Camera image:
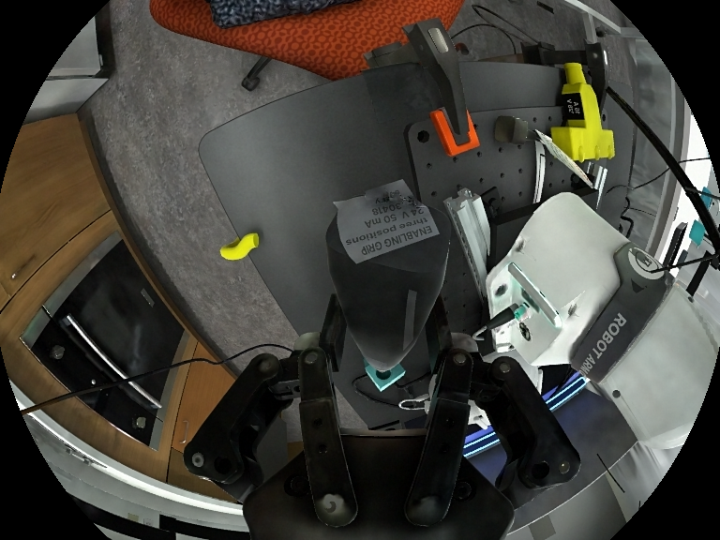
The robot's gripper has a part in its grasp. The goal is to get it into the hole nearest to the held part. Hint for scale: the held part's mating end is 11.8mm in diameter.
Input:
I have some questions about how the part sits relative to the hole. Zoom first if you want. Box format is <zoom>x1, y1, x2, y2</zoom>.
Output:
<zoom>330, 310, 430, 410</zoom>
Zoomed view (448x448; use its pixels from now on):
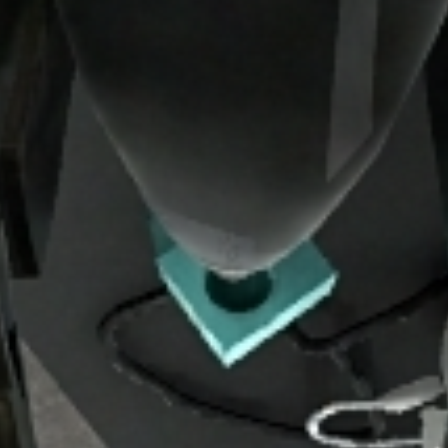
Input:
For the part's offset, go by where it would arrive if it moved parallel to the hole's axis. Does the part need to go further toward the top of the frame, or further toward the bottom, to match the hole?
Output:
Further toward the bottom
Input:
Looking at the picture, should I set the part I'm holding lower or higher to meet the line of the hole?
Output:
lower
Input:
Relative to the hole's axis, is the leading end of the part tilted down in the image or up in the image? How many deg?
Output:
1° down
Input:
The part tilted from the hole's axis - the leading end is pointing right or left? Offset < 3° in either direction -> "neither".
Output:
neither
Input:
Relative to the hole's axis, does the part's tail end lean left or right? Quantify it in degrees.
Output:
1° right
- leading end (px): (232, 261)
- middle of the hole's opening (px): (238, 278)
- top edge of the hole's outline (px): (237, 244)
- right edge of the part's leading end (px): (254, 260)
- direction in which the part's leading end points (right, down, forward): [0.06, 0.57, 0.82]
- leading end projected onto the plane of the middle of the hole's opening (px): (232, 268)
